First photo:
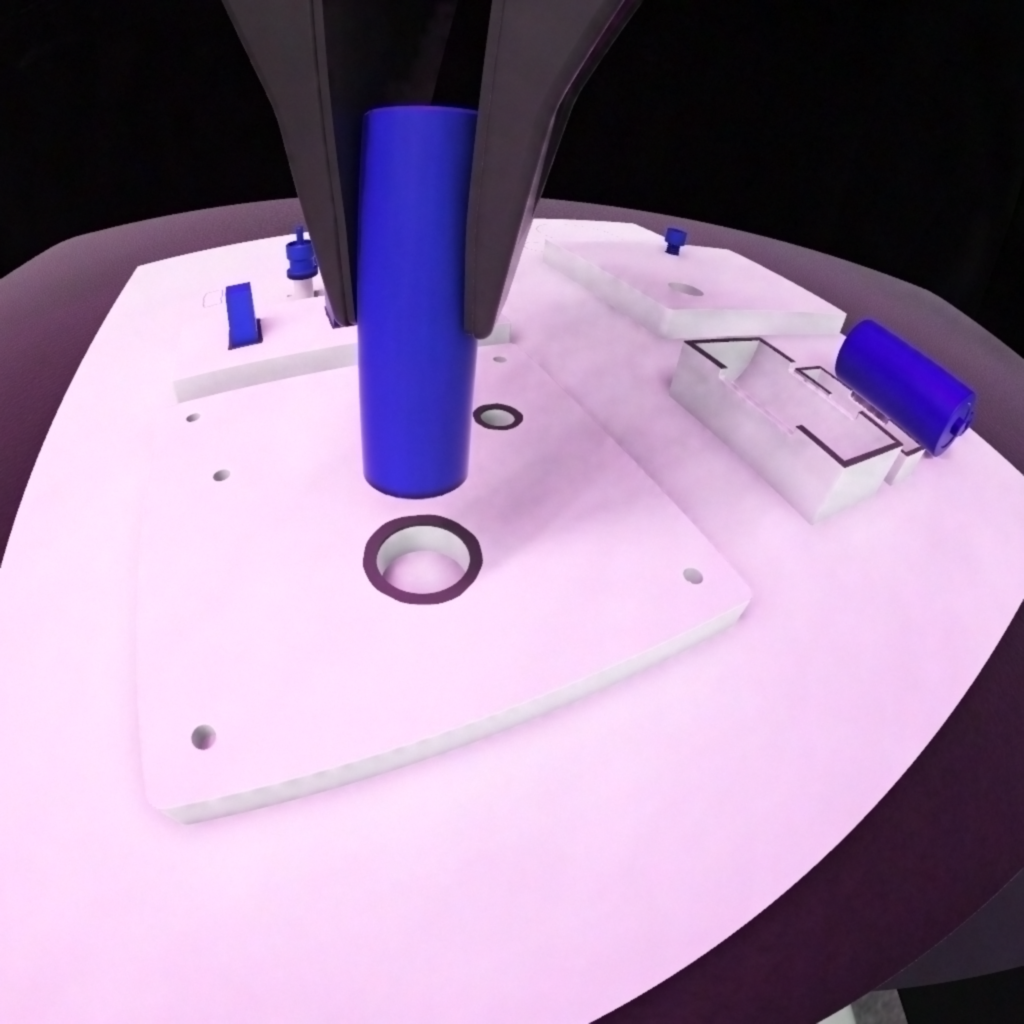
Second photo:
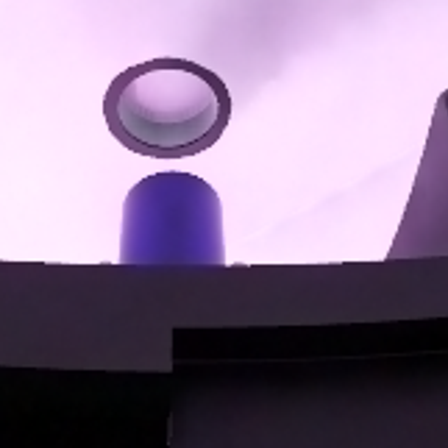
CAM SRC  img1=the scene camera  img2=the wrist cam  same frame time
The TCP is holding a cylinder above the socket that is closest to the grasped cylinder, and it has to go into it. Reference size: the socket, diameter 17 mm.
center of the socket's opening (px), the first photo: (423, 556)
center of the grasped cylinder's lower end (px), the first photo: (415, 471)
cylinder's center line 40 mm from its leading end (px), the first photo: (425, 185)
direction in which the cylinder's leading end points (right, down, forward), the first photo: [-0.10, 0.80, 0.59]
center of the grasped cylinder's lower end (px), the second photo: (172, 210)
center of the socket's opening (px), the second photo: (168, 110)
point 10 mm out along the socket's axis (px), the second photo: (168, 144)
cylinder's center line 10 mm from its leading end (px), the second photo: (172, 245)
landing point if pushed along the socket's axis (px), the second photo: (170, 126)
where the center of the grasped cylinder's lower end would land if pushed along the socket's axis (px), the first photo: (419, 571)
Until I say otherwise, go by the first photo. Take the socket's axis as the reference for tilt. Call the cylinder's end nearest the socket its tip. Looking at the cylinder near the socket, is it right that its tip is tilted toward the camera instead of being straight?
Yes
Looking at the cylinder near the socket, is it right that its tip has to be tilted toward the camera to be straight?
No
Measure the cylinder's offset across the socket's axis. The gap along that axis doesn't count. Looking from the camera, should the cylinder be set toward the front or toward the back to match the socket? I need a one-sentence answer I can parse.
It should be set toward the back.
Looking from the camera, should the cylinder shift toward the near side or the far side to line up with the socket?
Far side
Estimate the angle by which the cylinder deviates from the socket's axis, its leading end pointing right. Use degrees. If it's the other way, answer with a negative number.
-1
